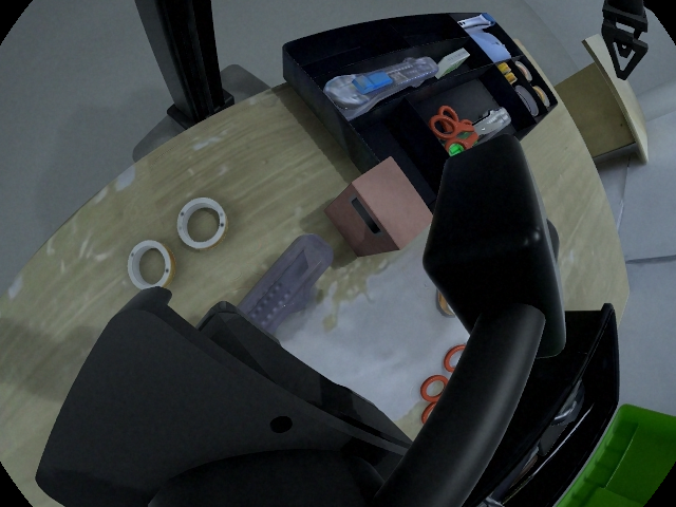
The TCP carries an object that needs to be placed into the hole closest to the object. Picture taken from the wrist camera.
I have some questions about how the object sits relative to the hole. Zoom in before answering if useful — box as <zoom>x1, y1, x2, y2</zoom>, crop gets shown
<zoom>230, 130, 450, 350</zoom>
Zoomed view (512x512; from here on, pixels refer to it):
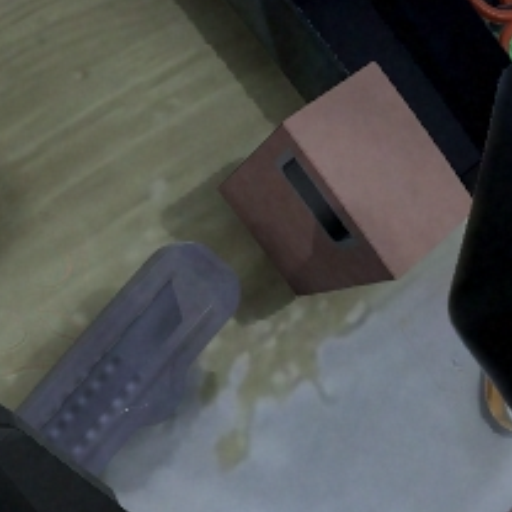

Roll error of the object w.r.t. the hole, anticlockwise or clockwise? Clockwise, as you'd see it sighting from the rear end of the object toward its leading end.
Clockwise

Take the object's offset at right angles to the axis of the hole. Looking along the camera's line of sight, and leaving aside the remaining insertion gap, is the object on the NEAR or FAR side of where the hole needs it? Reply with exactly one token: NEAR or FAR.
FAR

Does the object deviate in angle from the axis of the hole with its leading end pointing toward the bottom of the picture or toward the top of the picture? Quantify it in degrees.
11 degrees up

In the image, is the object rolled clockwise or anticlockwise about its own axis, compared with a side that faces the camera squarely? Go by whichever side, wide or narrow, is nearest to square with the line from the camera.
Clockwise

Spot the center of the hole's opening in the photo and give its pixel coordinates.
(315, 201)

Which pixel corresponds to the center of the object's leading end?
(214, 258)

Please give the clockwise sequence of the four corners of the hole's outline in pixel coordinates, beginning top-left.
(279, 168), (293, 156), (352, 237), (334, 243)

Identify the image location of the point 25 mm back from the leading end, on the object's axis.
(145, 339)

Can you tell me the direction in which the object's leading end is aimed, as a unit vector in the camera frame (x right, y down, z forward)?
[0.62, -0.74, 0.25]

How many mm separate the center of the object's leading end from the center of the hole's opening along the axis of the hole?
26 mm

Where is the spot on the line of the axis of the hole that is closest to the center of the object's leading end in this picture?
(230, 267)

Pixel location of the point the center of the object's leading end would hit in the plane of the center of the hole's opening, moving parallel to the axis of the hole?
(296, 196)
